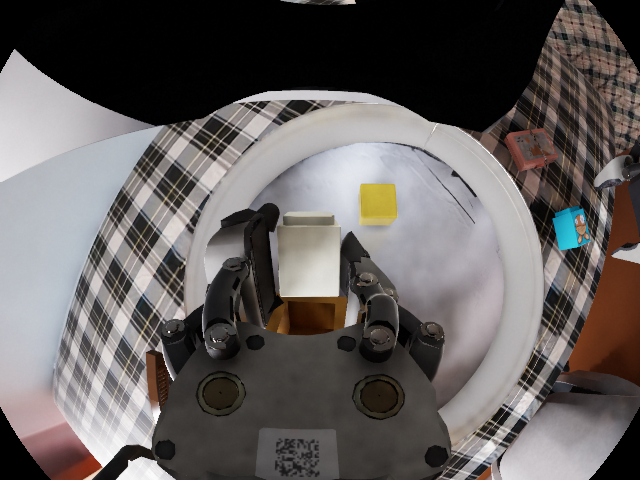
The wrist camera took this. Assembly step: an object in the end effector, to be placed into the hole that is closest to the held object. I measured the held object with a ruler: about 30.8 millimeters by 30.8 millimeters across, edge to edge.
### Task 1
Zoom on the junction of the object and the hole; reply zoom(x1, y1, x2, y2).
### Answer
zoom(210, 170, 420, 380)
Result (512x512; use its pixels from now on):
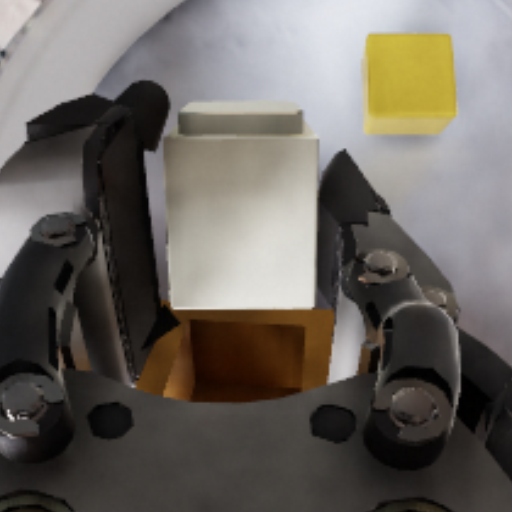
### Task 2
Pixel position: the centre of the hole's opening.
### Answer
(238, 361)
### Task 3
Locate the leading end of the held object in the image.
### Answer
(243, 282)
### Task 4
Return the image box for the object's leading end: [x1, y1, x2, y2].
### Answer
[170, 259, 315, 309]
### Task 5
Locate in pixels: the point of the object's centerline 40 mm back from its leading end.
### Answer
(241, 111)
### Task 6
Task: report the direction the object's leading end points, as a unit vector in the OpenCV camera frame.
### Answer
[0.00, 0.98, 0.20]
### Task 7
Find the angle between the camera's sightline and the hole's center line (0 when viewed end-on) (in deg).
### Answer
48 deg
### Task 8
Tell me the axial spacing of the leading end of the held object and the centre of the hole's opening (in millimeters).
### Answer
25.5 mm
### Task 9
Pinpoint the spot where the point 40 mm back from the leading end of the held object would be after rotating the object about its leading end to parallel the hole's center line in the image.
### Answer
(238, 120)
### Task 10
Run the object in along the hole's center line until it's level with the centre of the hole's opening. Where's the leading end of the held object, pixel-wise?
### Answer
(246, 362)
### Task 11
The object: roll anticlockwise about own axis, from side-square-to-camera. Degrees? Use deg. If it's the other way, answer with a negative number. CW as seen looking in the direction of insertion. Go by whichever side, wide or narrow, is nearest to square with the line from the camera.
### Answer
-1
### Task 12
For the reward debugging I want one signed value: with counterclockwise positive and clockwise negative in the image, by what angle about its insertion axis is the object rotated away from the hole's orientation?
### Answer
7°
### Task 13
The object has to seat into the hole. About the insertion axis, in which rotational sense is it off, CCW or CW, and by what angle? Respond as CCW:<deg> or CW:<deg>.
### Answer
CCW:7
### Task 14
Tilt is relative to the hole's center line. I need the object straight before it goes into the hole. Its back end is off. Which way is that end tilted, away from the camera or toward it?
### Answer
Away from the camera.
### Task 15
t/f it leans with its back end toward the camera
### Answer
false
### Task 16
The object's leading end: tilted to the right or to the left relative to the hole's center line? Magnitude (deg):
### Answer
left, 1 deg
